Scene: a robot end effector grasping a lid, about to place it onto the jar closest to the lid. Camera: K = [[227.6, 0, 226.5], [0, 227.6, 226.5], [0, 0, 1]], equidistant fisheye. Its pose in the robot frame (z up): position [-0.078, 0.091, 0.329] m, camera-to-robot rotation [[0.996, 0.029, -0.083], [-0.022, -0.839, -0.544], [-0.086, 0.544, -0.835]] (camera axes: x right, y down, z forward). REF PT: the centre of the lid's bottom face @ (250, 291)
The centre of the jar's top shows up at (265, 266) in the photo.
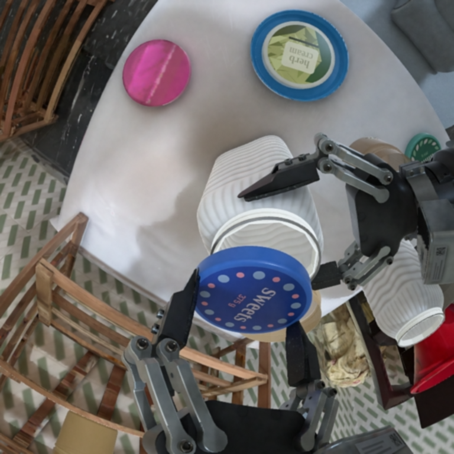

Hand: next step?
Swing the lid's tail end 2° closer to the camera, pivoting on its leading end. Move the lid 11.6 mm right and 10.4 mm closer to the camera. Then push it straight on.
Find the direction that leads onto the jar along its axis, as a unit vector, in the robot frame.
[0.00, 0.00, -1.00]
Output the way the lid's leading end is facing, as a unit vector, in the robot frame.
[0.03, 0.04, -1.00]
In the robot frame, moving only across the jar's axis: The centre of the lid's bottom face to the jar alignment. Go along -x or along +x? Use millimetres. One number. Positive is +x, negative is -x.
10.6
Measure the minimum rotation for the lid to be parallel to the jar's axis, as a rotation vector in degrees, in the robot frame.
[-2, 2, 0]
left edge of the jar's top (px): (209, 267)
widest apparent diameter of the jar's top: 112 px
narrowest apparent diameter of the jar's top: 84 px
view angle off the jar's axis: 43°
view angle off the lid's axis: 51°
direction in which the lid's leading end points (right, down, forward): [0.11, -0.58, 0.81]
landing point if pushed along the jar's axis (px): (250, 276)
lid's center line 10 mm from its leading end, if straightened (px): (250, 302)
